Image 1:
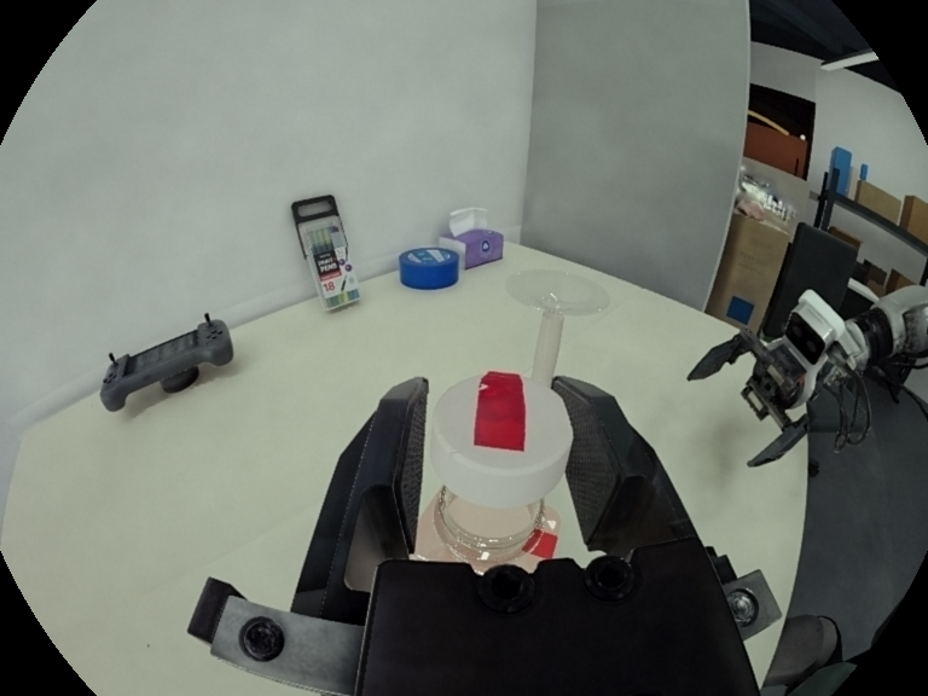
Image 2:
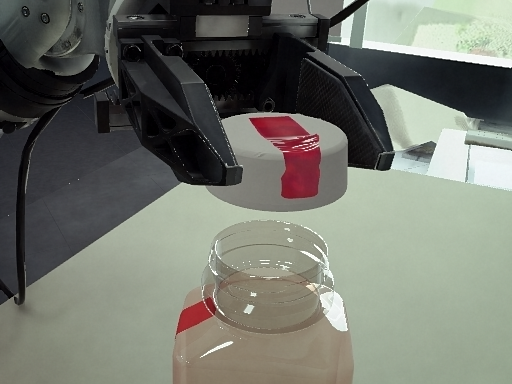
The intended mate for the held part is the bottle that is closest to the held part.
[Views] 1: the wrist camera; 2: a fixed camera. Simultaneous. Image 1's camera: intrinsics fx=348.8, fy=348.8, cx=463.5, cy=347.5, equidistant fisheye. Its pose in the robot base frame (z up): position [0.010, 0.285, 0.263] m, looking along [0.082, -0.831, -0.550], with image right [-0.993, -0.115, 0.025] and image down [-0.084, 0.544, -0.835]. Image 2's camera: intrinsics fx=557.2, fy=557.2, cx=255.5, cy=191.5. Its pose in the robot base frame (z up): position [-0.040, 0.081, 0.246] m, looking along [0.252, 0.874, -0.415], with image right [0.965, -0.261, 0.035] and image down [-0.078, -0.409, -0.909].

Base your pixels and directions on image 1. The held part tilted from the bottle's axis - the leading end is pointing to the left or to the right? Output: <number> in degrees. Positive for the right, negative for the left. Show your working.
Leading end at [499, 449]
10 mm back along its center line: [503, 426]
If it were straight, that would be at [503, 426]
The difference has a component of 0.0 px to the left
At about 3.67 px/mm, that's 0.0 / 3.67 = 0.0 mm
Its upper end leans asin(0.0 / 10) = 0° that way
Answer: 0
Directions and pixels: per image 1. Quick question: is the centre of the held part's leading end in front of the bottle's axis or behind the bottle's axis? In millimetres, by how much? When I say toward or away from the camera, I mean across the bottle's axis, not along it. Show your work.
Image 1: leading end at [499, 449], bottle at [493, 494]
Image 2: leading end at [275, 180], bottle at [269, 245]
Let g be the gap along the axis, d the offset away from image 1's camera, and s the offset to the right in image 1
s ≈ -0.2 mm
In image 1 it looks 13.3 mm out along the axis: 0.54 g + 0.84 d = 13.3
In image 2 it looks 18.2 mm out along the axis: 0.87 g - 0.49 d - 0.12 s = 18.2
Solving: g = 21.9 mm, d = 1.8 mm
Answer: 1.8 mm behind
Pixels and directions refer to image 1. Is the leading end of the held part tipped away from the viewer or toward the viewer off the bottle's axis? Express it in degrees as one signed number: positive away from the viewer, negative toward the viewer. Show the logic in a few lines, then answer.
Leading end at [499, 449]
10 mm back along its center line: [503, 426]
If it were straight, that would be at [503, 426]
The difference has a component of 0.2 px toward the viewer
At about 2.62 px/mm, that's 0.2 / 2.62 = 0.1 mm
Its upper end leans asin(0.1 / 10) = 1° that way, so its leading end points away from the viewer
Answer: 1
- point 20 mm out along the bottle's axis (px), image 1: [499, 458]
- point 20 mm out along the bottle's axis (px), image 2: [272, 185]
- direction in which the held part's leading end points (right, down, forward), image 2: [-0.03, 0.91, 0.41]
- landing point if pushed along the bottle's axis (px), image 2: [271, 248]
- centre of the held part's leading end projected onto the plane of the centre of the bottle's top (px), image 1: [493, 490]
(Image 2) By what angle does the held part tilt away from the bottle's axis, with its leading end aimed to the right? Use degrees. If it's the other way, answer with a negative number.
0
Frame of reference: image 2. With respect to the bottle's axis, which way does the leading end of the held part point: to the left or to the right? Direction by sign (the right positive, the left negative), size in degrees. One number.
0
